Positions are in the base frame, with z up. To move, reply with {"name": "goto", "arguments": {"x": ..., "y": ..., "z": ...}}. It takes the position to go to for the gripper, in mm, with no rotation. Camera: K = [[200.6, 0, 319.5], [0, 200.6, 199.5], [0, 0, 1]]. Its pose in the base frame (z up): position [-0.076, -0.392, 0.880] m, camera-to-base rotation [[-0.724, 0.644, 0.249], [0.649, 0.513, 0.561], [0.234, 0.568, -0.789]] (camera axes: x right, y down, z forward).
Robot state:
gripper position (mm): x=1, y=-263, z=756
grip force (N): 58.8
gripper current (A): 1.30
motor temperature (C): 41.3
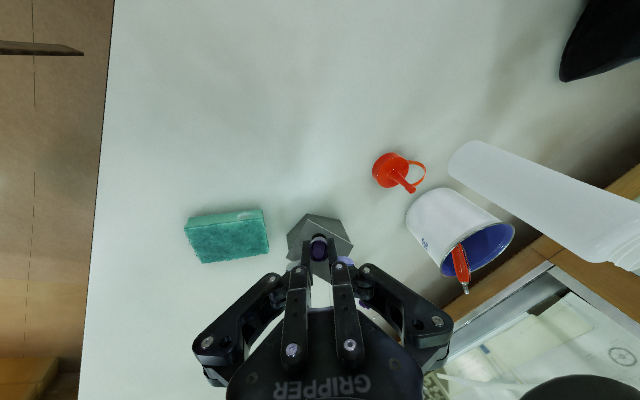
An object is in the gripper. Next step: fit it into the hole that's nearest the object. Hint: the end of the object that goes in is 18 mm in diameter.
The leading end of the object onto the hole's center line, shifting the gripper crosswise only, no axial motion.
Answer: {"name": "goto", "arguments": {"x": 3, "y": -264, "z": 756}}
